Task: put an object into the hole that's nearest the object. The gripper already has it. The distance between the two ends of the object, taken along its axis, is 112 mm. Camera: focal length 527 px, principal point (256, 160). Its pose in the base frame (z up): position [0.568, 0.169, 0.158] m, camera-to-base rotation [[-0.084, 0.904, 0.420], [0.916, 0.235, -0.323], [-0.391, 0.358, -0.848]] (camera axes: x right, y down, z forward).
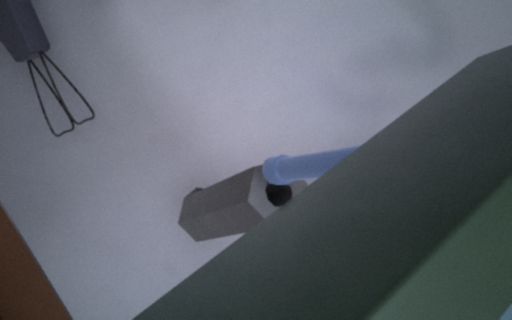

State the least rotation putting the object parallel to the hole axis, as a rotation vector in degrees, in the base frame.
[-4, -7, 4]
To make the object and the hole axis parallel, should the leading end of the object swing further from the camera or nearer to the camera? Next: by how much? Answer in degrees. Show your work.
Leading end at (273, 170)
30 mm back along its center line: (330, 164)
If it were straight, that would be at (338, 144)
The difference has a component of 12.7 px nearer to the camera
At about 3.98 px/mm, that's 12.7 / 3.98 = 3.2 mm
Its rear end leans asin(3.2 / 30) = 6° that way, so its leading end points further from the camera
Answer: 6 degrees nearer
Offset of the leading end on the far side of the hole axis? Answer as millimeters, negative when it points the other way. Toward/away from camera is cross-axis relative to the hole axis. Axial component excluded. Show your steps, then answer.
Leading end at (273, 170), hole at (278, 192)
Gap along the axis ≈ 4.2 mm
Pushed straight in, it lands at (266, 173)
Its miss has a component of 5.4 px nearer to the camera
Scale that way ≈ 3.32 px/mm
Offset = 5.4 / 3.32 = 1.6 mm
Answer: -1.6
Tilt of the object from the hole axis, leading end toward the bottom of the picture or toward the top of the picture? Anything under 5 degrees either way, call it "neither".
Up
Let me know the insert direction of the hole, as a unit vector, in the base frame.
[0.59, -0.62, -0.52]
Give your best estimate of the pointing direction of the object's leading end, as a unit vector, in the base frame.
[0.48, -0.62, -0.62]
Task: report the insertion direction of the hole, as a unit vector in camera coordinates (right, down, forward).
[-0.42, 0.20, 0.89]
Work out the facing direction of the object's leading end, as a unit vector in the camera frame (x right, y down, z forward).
[-0.36, 0.07, 0.93]
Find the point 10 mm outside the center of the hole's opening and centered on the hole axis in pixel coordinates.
(297, 186)
